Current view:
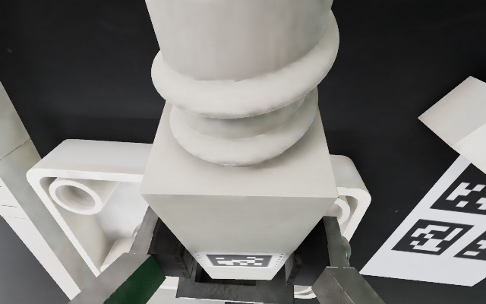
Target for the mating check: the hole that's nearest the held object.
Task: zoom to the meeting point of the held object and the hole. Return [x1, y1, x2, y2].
[100, 54, 350, 304]
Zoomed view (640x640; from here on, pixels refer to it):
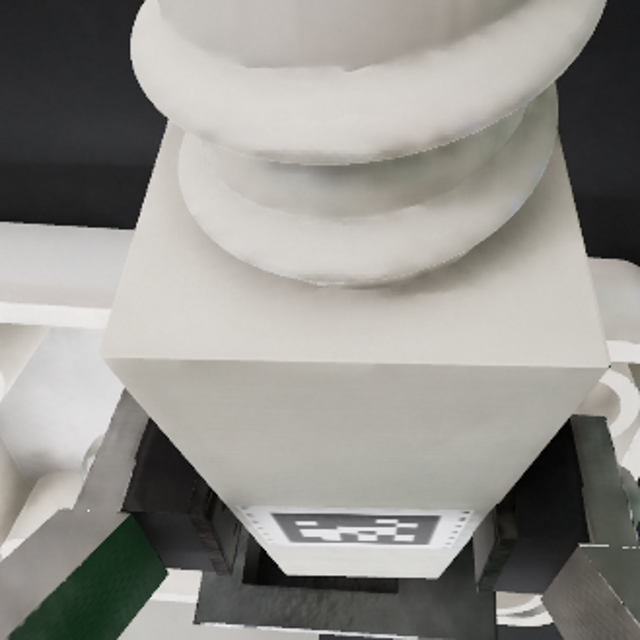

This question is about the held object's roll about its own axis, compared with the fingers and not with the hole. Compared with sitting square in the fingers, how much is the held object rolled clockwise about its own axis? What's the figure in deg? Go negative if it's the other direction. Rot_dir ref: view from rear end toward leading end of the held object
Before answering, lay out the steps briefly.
Across its leading end, its midline runs from [292, 493] to [435, 496]
Square in the fingers, that would run from [292, 490] to [435, 500]
So it's rolled about 2° counterclockwise
Answer: -2

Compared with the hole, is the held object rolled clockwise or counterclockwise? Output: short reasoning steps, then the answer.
Across its leading end, its midline runs from [292, 493] to [435, 496]
Matched to the hole, that would run from [292, 491] to [435, 499]
So it's rolled about 2° counterclockwise
Answer: Counterclockwise

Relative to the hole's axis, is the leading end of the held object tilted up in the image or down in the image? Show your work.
Leading end at [363, 495]
50 mm back along its center line: [362, 411]
If it were straight, that would be at [363, 432]
The difference has a component of 21.0 px up in the image
At about 7.22 px/mm, that's 21.0 / 7.22 = 2.9 mm
Its rear end leans asin(2.9 / 50) = 3° that way, so its leading end points down in the image
Answer: Down

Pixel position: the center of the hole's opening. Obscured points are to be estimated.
[326, 504]

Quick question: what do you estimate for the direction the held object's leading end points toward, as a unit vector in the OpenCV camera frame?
[0.00, 0.57, 0.82]

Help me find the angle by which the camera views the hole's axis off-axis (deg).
9°

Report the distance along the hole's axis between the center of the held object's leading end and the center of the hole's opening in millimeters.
Can't tell exactly when looking along the axis: probably 1 to 17 mm. A side view would settle it.

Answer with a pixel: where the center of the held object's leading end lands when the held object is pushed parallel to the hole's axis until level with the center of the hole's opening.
[363, 503]

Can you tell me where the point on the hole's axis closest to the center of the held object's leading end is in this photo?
[324, 496]
